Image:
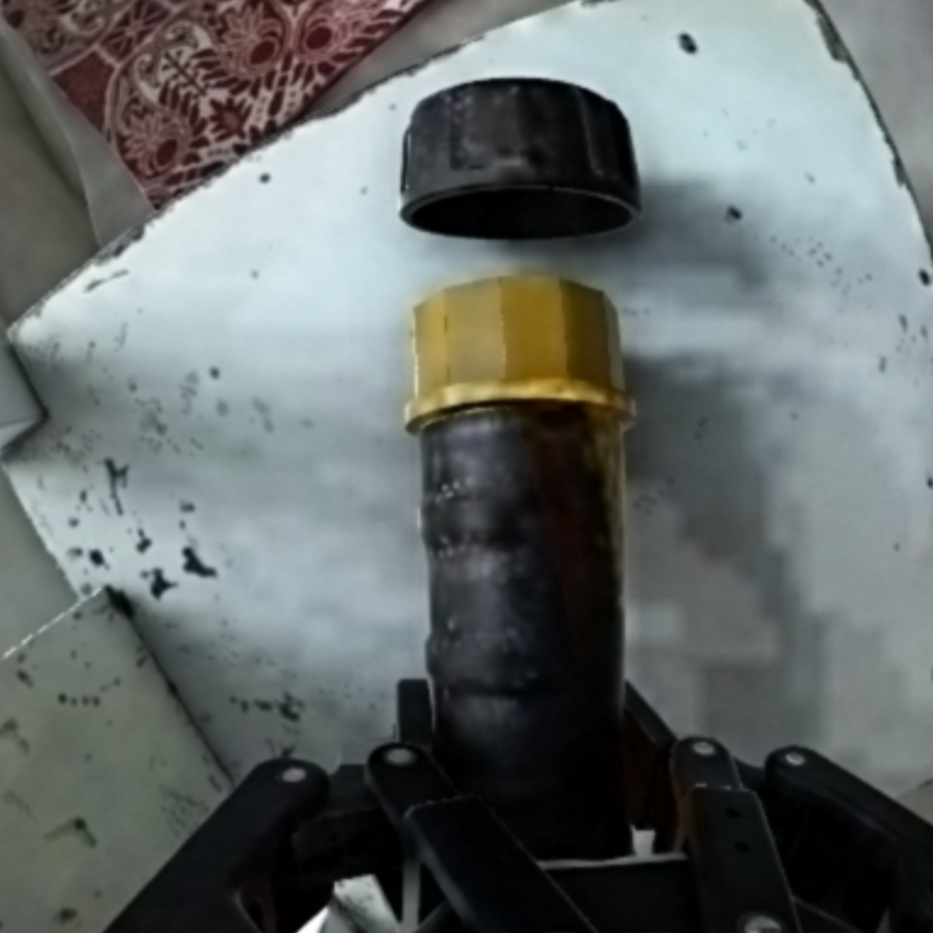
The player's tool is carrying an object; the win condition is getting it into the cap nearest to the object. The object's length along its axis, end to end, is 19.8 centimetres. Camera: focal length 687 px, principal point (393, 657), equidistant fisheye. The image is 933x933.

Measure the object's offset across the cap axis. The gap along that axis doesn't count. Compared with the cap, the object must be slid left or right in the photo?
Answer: Right
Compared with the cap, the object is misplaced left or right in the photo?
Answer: Left
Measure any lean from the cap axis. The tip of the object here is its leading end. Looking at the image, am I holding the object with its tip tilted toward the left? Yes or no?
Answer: Yes
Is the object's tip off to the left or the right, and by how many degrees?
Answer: The left, 2°
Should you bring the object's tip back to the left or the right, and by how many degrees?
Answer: The right, 2°
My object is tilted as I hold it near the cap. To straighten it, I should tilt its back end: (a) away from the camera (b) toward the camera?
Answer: a
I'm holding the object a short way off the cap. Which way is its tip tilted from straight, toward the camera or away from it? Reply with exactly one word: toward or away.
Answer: away
